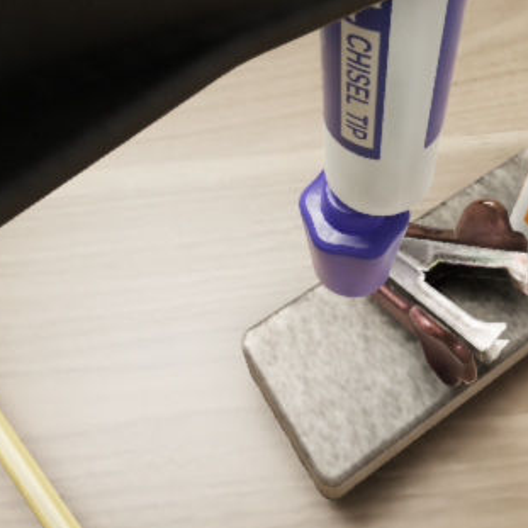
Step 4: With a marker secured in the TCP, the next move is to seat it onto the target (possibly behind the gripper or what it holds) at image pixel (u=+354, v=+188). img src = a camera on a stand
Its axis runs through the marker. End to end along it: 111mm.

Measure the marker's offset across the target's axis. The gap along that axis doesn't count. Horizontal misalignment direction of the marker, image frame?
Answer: right
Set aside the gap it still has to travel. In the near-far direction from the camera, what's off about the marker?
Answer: It's too far from the camera.
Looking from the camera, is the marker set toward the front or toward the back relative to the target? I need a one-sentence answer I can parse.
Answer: It is set toward the back.
